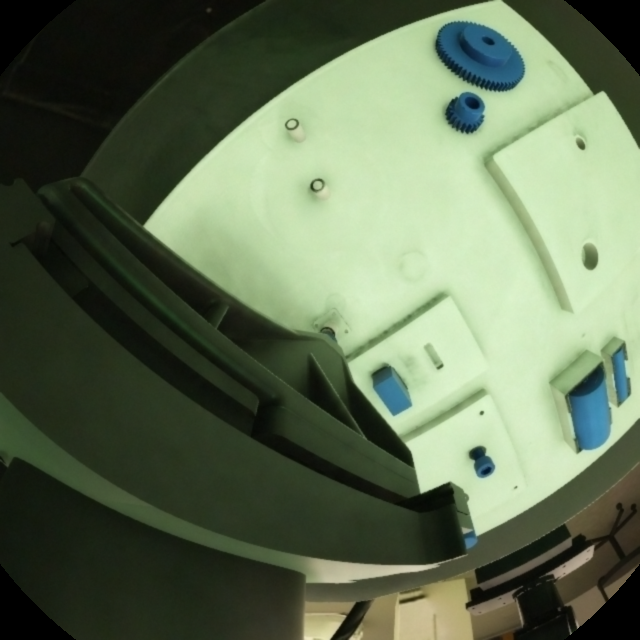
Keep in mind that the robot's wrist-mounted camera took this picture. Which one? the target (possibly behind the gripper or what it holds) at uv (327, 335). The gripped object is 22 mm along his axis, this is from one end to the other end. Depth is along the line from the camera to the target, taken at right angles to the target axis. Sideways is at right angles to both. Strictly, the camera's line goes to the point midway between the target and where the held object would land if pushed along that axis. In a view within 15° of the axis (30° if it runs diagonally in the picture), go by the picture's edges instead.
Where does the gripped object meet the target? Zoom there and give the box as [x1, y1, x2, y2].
[280, 300, 380, 400]
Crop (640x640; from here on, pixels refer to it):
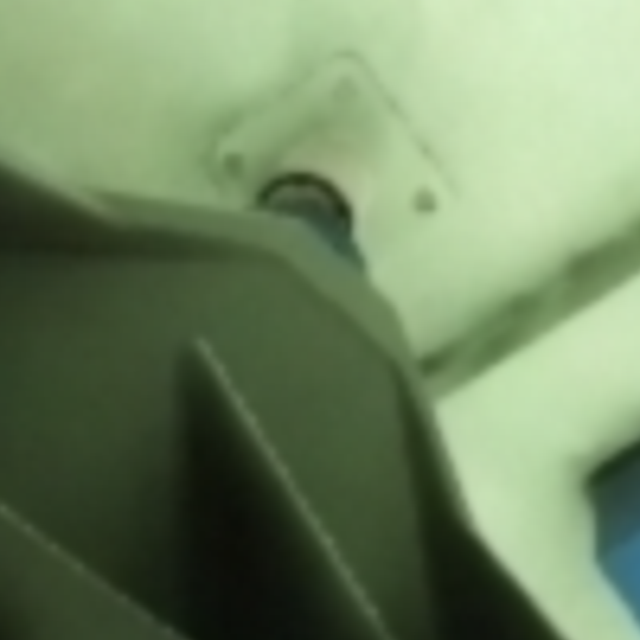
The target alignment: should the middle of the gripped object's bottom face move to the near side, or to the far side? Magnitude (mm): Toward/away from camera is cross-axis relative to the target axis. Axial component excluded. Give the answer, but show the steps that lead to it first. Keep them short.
Leading end at [284, 283], target at [302, 224]
Gap along the axis ≈ 2.7 mm
Pushed straight on, it lands at [289, 274]
Its miss has a component of 48.6 px to the far side
Scale that way ≈ 11.71 px/mm
Offset = 48.6 / 11.71 = 4.2 mm
Final answer: near side, 4.2 mm
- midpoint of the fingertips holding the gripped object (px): [253, 324]
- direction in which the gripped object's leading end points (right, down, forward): [0.24, -0.28, 0.93]
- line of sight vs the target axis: 17 deg
